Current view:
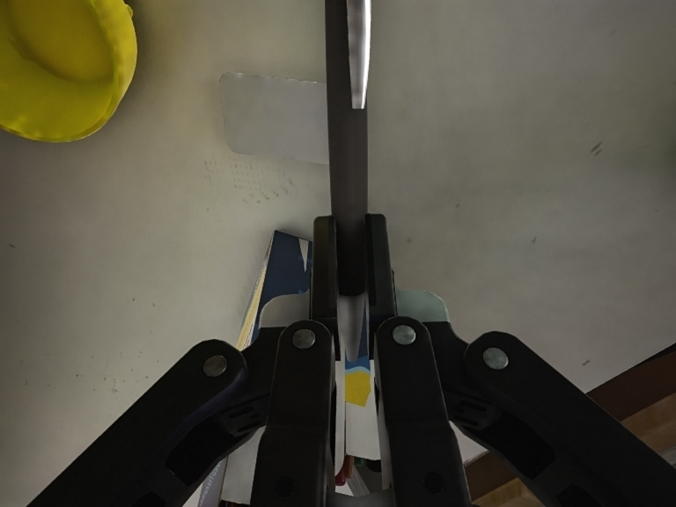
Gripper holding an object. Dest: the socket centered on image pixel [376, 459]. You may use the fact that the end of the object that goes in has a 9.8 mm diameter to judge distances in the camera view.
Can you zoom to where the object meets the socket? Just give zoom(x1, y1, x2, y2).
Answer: zoom(170, 137, 540, 507)
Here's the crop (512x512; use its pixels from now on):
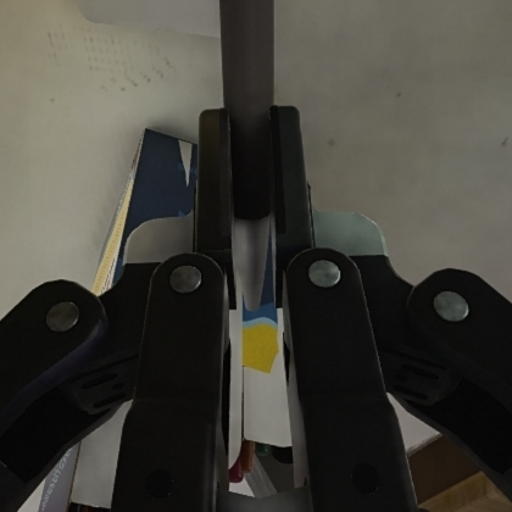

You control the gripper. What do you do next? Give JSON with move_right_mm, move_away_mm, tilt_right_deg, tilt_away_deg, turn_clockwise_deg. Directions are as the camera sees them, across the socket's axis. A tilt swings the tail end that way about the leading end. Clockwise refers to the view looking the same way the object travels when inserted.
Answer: {"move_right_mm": 11.9, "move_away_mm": 10.9, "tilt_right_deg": 4, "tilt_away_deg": -23, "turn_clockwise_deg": 0}

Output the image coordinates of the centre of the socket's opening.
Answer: (286, 445)

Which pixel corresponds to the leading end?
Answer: (252, 308)

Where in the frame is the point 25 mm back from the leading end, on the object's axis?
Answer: (249, 211)

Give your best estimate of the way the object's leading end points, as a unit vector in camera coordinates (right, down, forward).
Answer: [0.03, 0.95, 0.30]

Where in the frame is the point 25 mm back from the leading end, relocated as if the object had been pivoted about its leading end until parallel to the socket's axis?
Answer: (253, 238)
